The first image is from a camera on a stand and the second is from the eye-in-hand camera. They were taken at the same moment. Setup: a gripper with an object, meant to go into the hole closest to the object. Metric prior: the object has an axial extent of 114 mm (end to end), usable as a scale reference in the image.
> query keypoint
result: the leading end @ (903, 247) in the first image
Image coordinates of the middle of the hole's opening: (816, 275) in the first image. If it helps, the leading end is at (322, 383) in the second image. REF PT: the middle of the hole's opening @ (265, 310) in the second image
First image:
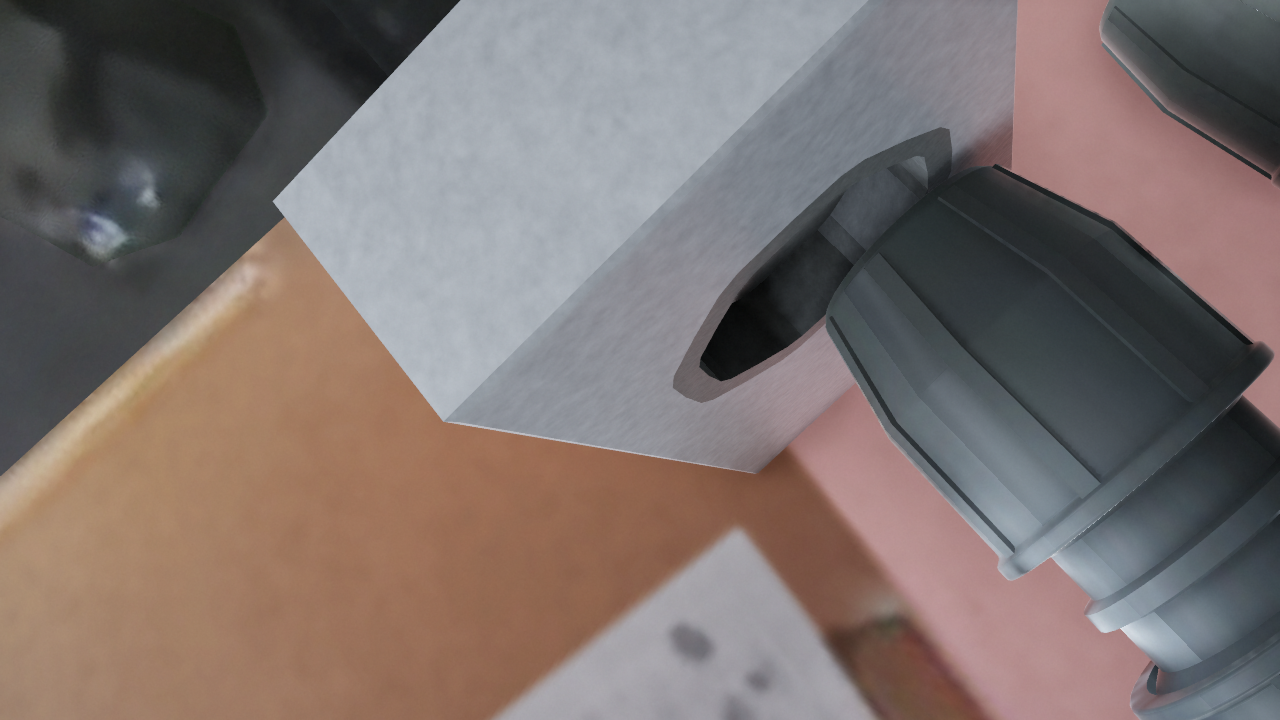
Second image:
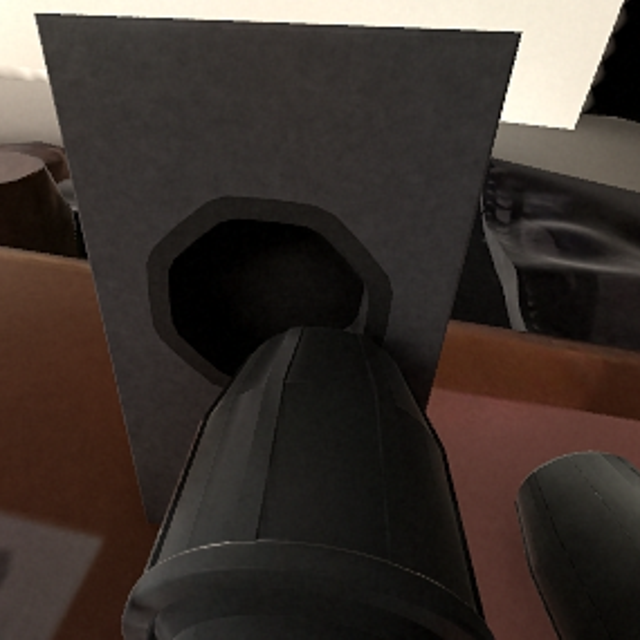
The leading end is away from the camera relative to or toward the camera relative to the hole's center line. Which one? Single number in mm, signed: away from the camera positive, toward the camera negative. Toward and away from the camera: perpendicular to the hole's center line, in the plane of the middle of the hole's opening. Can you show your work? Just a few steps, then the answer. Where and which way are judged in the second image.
The second image: leading end at (322, 383), hole at (265, 310)
The first image: leading end at (903, 247), hole at (816, 275)
Let g be the gap along the axis, d the offset away from the second image's camera, and s the offset to the right in the second image
s ≈ 14.4 mm
In the second image it looks 12.0 mm out along the axis: 0.62 g + 0.78 d - 0.1 s = 12.0
In the first image it looks 6.1 mm out along the axis: 0.96 g + 0.26 d + 0.03 s = 6.1
Solving: g = 1.6 mm, d = 16.0 mm
Answer: 16.0
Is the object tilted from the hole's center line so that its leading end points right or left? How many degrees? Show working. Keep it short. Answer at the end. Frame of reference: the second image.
Leading end at (322, 383)
30 mm back along its center line: (312, 530)
If it were straight, that would be at (312, 529)
The difference has a component of 0.5 px right
At about 6.4 px/mm, that's 0.5 / 6.4 = 0.1 mm
Its back end leans asin(0.1 / 30) = 0° that way
Answer: 0°
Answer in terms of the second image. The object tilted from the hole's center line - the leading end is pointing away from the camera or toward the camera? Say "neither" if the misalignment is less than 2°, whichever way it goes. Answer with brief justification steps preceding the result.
Leading end at (322, 383)
30 mm back along its center line: (312, 530)
If it were straight, that would be at (312, 529)
The difference has a component of 1.4 px away from the camera
At about 3.63 px/mm, that's 1.4 / 3.63 = 0.4 mm
Its back end leans asin(0.4 / 30) = 1° that way, so its leading end points toward the camera
Answer: neither
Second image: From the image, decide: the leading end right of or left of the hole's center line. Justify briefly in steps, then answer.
Leading end at (322, 383), hole at (265, 310)
Gap along the axis ≈ 1.4 mm
Pushed straight in, it lands at (323, 379)
Its miss has a component of 67.3 px right
Scale that way ≈ 4.66 px/mm
Offset = 67.3 / 4.66 = 14.4 mm
Answer: right
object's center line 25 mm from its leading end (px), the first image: (1025, 363)
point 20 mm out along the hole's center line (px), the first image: (918, 378)
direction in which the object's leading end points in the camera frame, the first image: [-0.63, -0.71, 0.31]
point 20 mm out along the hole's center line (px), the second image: (244, 384)
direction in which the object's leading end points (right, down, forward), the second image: [0.11, -0.46, 0.88]
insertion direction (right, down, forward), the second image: [0.11, -0.45, 0.89]
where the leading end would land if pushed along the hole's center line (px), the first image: (897, 240)
